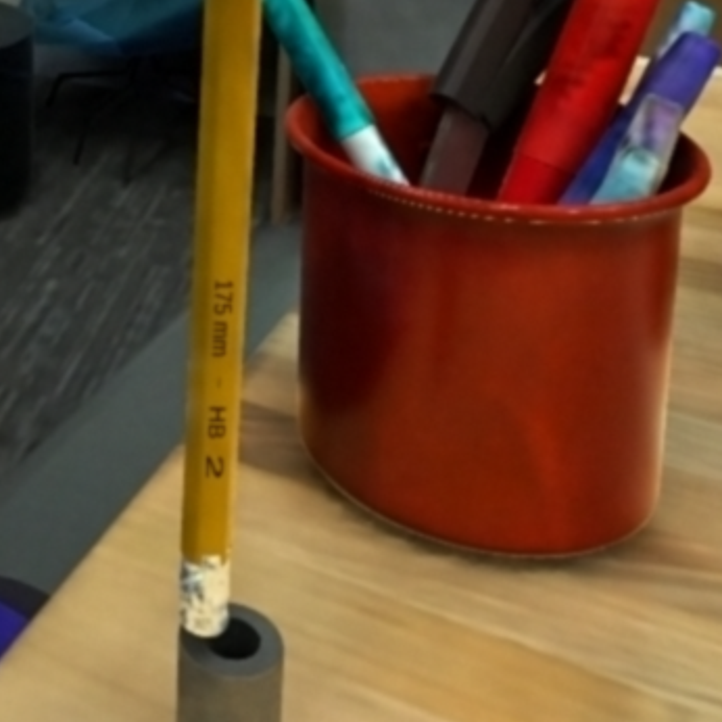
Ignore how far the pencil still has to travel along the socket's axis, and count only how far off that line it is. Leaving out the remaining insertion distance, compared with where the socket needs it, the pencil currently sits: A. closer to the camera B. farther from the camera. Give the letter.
A
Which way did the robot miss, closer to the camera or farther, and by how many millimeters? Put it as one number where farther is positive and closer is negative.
-2 mm
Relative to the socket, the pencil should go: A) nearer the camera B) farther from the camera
B
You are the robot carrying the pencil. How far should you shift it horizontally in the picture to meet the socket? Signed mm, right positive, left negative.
+4 mm
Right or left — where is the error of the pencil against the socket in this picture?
Left
